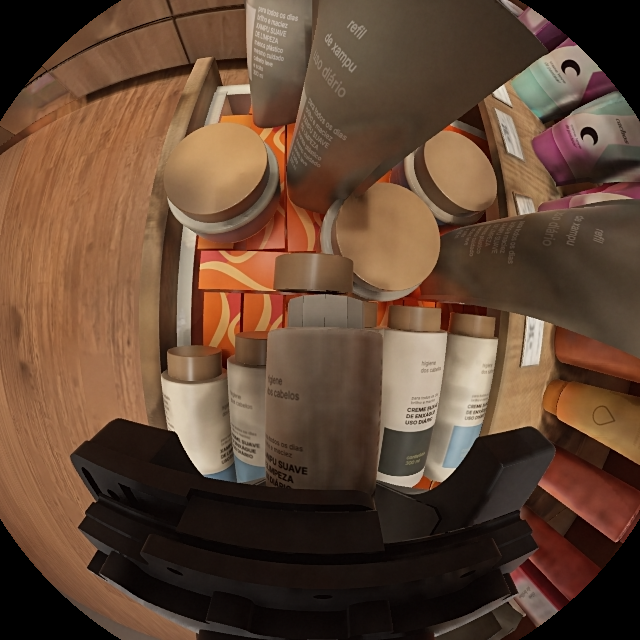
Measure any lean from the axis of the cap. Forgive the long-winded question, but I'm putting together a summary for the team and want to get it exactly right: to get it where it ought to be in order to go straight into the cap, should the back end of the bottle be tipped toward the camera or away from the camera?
Away
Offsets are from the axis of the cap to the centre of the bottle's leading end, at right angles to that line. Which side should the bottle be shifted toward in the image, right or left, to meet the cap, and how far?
Left, 7 mm
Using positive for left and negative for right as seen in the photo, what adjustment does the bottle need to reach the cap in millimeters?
+7 mm
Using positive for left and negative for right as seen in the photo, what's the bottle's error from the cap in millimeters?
-7 mm
